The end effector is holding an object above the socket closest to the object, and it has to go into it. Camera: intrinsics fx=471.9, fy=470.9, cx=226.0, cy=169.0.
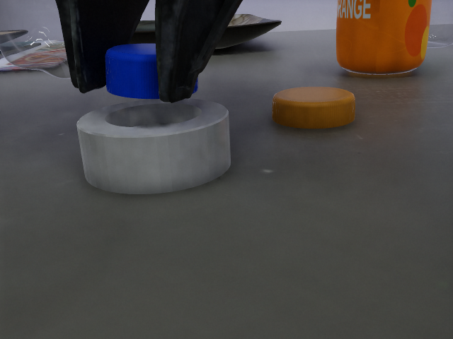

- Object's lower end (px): (152, 88)
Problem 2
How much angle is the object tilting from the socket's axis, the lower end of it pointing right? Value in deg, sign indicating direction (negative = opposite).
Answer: -4
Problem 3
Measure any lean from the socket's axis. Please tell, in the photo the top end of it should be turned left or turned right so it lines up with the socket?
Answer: left
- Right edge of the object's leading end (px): (197, 88)
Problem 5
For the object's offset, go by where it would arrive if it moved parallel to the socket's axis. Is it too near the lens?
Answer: Yes
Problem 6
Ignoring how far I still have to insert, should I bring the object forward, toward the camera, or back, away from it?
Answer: I should bring it back.
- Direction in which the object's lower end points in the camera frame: [-0.03, 0.93, 0.37]
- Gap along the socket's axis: 10.4 mm
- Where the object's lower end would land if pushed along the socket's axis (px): (155, 117)
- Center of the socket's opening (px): (153, 114)
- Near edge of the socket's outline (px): (155, 126)
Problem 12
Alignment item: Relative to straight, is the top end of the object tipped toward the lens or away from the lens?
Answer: The top end is tipped 2° toward the lens.
